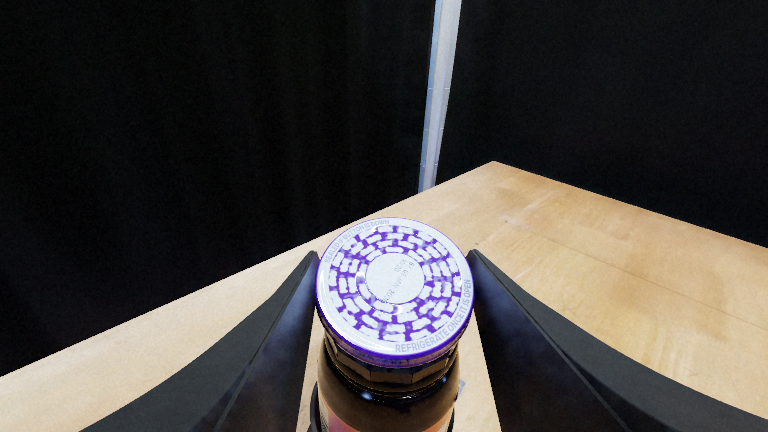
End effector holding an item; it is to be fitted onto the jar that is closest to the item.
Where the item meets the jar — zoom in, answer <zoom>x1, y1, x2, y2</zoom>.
<zoom>240, 170, 490, 420</zoom>
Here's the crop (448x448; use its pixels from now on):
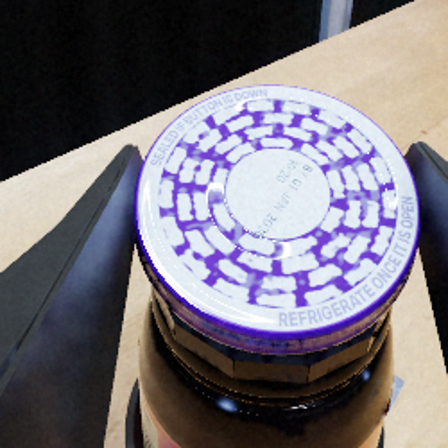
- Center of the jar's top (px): (274,253)
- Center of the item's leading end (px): (276,207)
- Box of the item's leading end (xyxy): [133, 100, 417, 355]
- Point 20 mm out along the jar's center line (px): (279,193)
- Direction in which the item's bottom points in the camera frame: [-0.04, 0.68, 0.74]
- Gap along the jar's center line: 15.2 mm
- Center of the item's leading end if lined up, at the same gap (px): (278,208)
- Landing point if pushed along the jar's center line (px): (272,252)
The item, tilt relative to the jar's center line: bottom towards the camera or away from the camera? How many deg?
Away, 17 degrees
